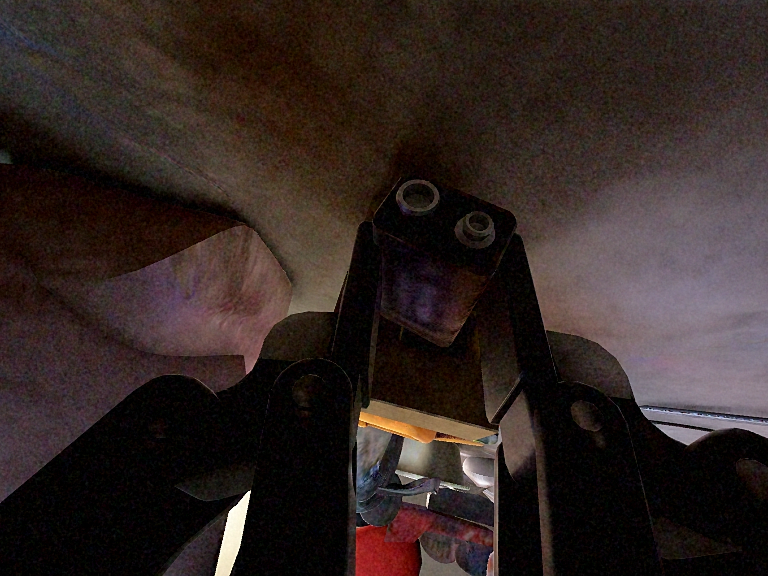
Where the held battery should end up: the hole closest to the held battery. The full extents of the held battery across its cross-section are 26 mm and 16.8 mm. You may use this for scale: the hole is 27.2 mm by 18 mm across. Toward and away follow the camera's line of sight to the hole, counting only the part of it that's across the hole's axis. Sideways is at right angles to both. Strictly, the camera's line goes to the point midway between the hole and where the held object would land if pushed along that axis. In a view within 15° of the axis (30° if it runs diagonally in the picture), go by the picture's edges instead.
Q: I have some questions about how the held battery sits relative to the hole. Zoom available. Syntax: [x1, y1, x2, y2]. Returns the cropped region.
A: [310, 170, 540, 400]
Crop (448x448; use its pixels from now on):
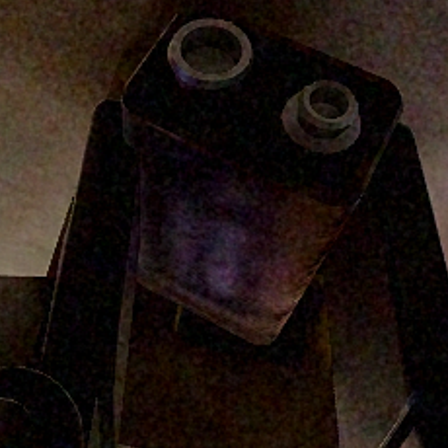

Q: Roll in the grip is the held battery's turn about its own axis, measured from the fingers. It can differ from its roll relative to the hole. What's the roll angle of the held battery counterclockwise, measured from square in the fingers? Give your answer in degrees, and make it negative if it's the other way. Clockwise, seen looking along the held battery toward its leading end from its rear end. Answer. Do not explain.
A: -24

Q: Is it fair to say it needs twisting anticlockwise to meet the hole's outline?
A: Yes

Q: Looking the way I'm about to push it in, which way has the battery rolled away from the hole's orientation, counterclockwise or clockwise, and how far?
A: Clockwise, 15°.

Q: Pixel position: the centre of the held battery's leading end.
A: (216, 270)

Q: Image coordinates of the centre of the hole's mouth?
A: (258, 308)

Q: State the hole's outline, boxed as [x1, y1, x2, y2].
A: [170, 245, 342, 377]

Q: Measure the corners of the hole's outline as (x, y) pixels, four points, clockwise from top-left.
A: (192, 245), (342, 279), (330, 377), (170, 338)

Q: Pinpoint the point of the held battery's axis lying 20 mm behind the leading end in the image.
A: (232, 210)

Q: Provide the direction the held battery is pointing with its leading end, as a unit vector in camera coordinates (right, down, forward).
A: [-0.01, 0.45, 0.89]

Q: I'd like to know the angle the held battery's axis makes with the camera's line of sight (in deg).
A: 24

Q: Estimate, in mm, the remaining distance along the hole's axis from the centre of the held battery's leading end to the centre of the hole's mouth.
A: 11.6 mm

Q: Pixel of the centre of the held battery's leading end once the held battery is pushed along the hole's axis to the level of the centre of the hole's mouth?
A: (209, 297)

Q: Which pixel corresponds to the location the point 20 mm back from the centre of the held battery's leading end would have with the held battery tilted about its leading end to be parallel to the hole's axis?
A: (232, 209)
